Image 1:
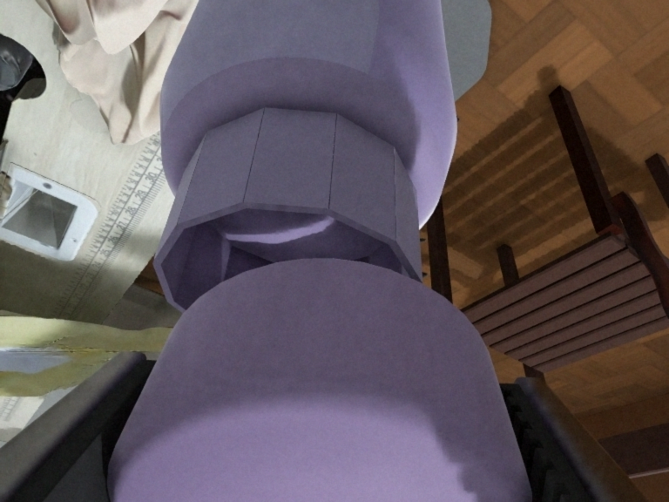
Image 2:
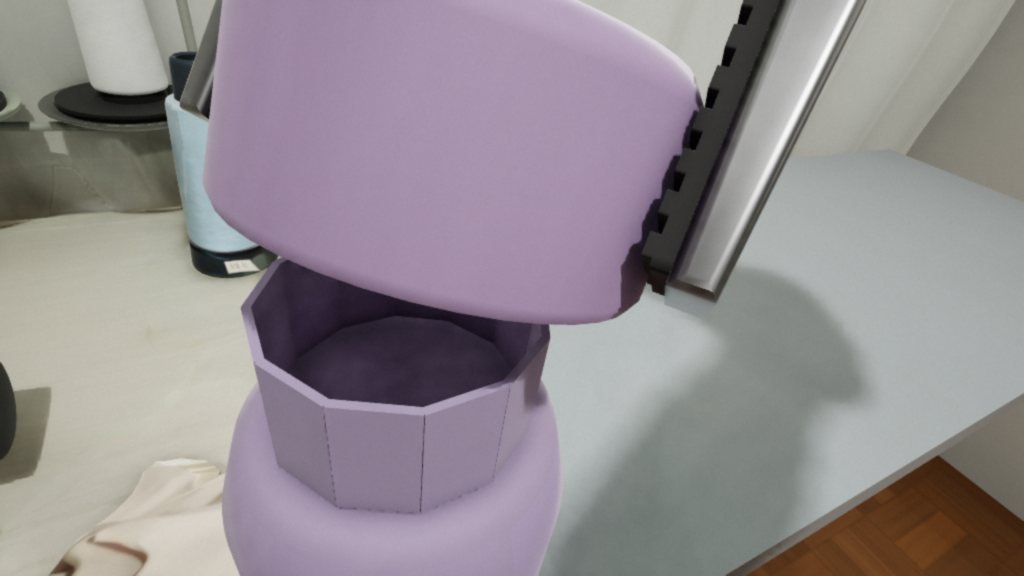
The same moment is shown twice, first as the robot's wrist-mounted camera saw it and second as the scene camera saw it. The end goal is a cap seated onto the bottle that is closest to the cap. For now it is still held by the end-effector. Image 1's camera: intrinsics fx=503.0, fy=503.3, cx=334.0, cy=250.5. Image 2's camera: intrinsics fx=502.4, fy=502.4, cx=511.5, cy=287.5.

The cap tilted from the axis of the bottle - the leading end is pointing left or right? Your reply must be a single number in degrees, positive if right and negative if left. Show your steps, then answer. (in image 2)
Leading end at [439, 236]
20 mm back along its center line: [477, 86]
If it were straight, that would be at [447, 85]
The difference has a component of 33.6 px right
At about 8.38 px/mm, that's 33.6 / 8.38 = 4.0 mm
Its back end leans asin(4.0 / 20) = 12° that way, so its leading end points left
So: -12
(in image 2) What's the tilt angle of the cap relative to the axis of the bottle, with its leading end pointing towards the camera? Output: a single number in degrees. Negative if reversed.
17
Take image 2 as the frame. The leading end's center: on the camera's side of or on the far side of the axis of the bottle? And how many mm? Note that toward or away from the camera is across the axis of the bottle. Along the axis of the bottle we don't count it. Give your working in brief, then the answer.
Image 2: leading end at [439, 236], bottle at [406, 298]
Image 1: leading end at [326, 390], bottle at [288, 293]
Let g be the gap along the axis, d the offset away from image 2's camera, and s the offset to the right in image 2
s ≈ 4.6 mm
In image 2 it looks 8.5 mm out along the axis: 0.79 g + 0.61 d - 0.02 s = 8.5
In image 1 it looks 15.8 mm out along the axis: 0.84 g - 0.4 d - 0.36 s = 15.8
Solving: g = 17.0 mm, d = -7.9 mm
So: camera's side, 7.9 mm
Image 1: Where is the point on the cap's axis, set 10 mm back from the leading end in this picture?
[323, 438]
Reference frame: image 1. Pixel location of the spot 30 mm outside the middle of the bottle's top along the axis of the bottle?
[266, 459]
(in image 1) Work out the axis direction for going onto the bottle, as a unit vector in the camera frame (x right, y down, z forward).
[0.05, -0.79, 0.62]
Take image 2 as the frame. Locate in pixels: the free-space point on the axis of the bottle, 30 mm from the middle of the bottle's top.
[408, 119]
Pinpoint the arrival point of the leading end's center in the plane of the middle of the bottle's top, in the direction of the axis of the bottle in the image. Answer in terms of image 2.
[434, 329]
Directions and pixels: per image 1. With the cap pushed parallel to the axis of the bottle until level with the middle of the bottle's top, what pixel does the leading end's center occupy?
[332, 306]
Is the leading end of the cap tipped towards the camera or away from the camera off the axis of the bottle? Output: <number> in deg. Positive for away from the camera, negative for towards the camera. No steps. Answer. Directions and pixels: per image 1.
20
